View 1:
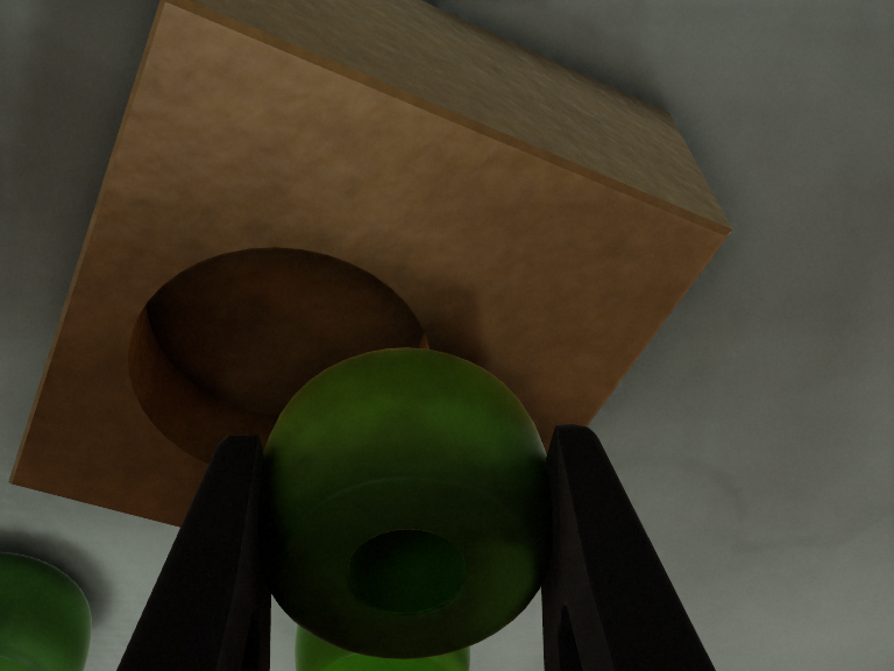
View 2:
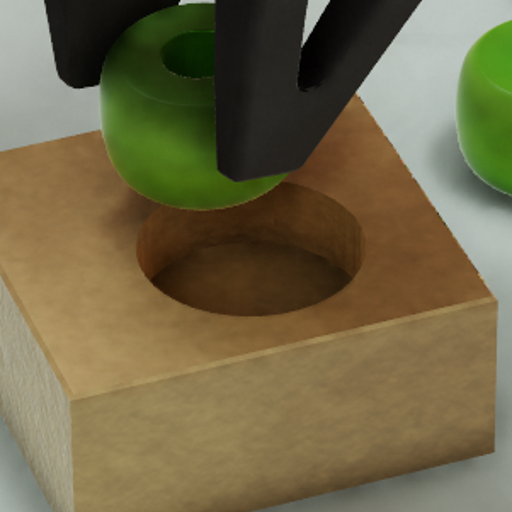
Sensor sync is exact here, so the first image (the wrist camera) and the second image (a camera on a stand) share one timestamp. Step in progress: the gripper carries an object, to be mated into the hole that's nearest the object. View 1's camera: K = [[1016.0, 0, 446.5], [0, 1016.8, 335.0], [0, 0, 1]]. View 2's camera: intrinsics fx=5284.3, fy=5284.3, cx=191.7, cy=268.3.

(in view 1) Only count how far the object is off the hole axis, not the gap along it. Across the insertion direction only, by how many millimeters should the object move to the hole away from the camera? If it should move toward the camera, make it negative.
-3.3 mm

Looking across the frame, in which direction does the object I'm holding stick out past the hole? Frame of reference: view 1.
To the right.

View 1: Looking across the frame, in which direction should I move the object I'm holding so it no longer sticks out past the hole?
To the left.

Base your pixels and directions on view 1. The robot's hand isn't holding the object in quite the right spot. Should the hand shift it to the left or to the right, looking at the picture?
It should shift it to the left.

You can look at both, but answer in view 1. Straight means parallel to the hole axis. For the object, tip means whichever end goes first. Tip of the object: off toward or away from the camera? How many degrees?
Away, 4.2°

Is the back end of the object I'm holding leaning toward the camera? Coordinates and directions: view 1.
Yes.

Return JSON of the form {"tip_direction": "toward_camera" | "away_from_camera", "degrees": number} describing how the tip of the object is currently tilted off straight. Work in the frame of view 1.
{"tip_direction": "away_from_camera", "degrees": 4.2}
